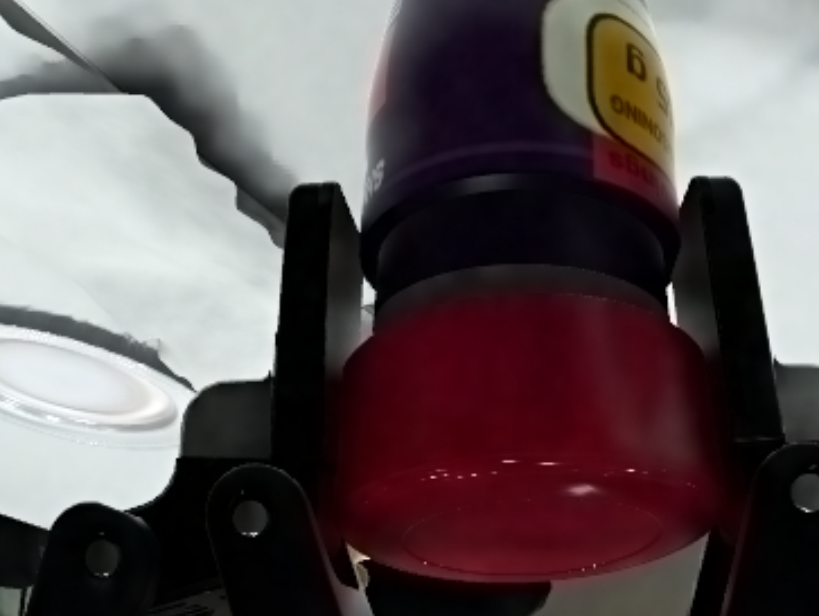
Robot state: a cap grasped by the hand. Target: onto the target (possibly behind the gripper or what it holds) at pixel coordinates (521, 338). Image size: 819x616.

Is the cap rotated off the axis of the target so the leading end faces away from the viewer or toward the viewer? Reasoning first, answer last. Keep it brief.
If it were straight, the cap would be seen about 69° from end-on
It's seen about 63° from end-on
Its tail end leans 69 - 63 = 6° toward the viewer, so its leading end points away from the viewer
So: Away

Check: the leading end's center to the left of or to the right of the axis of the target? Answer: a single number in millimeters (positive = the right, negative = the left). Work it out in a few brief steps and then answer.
Leading end at (524, 394), target at (521, 338)
Gap along the axis ≈ 8.2 mm
Pushed straight on, it lands at (523, 340)
Its miss has a component of 1.8 px to the right
Scale that way ≈ 7.07 px/mm
Offset = 1.8 / 7.07 = 0.3 mm
So: 0.3

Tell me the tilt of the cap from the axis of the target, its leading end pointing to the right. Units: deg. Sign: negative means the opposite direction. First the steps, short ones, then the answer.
Leading end at (524, 394)
20 mm back along its center line: (531, 532)
If it were straight, that would be at (527, 537)
The difference has a component of 4.8 px to the right
At about 7.85 px/mm, that's 4.8 / 7.85 = 0.6 mm
Its tail end leans asin(0.6 / 20) = 2° that way, so its leading end points to the left
So: -2

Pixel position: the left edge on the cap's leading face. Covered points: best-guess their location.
(342, 399)

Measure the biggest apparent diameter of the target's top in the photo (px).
295 px

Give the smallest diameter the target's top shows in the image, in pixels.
126 px

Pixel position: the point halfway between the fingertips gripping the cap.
(517, 191)

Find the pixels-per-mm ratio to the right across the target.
7.1
